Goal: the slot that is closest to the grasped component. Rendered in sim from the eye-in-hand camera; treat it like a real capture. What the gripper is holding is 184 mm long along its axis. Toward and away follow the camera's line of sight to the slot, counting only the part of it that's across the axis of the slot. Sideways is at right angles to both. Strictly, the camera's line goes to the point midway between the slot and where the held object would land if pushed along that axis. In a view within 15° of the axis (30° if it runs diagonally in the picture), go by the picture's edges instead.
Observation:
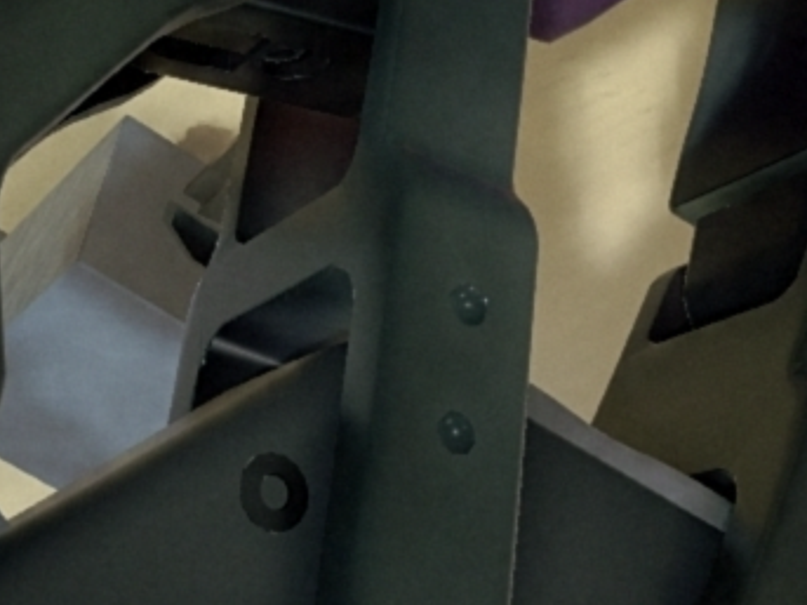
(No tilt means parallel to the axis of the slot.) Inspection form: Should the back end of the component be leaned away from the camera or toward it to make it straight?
The back end should be leaned 9.5° away from the camera.

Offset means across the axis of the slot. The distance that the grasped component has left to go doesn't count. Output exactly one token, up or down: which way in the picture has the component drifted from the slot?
up
